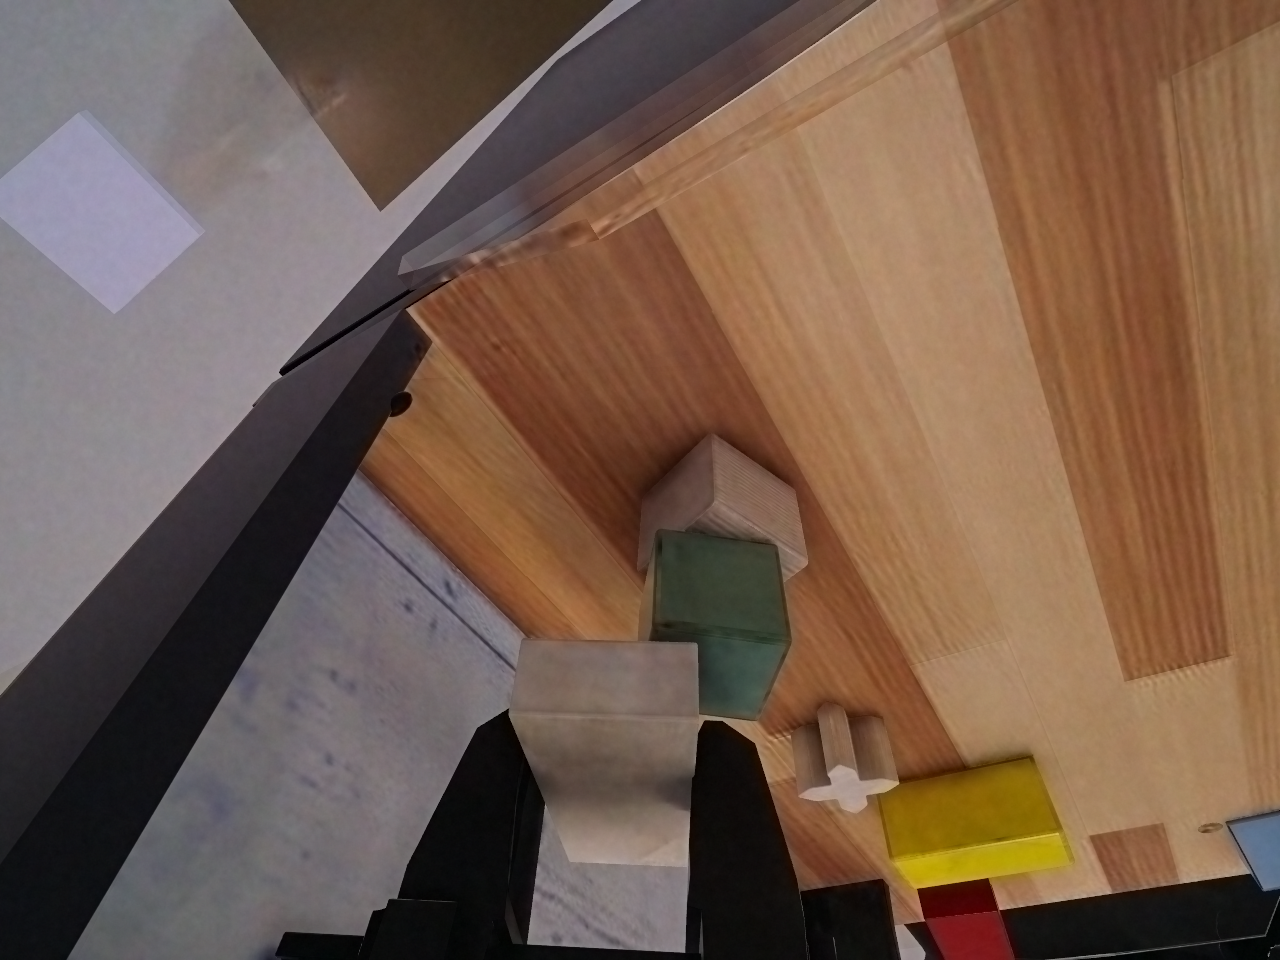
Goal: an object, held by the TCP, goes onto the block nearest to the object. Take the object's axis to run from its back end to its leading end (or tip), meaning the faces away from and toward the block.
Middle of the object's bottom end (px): (622, 741)
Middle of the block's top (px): (709, 677)
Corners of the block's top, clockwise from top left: (650, 623), (796, 641), (760, 725), (631, 709)
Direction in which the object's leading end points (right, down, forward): [0.05, -0.75, 0.66]
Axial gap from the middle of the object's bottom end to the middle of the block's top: 8.5 mm
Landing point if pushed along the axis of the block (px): (625, 706)
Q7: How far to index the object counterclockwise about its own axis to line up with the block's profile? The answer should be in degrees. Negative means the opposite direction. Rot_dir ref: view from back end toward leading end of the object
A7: -9
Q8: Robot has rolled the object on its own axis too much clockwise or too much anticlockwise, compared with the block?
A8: anticlockwise
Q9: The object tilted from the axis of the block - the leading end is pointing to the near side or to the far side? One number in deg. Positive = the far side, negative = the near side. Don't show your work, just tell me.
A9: -10
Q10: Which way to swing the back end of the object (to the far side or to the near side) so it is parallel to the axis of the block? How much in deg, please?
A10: Near side, 10 degrees
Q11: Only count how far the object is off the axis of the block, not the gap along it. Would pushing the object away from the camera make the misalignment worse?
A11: Yes
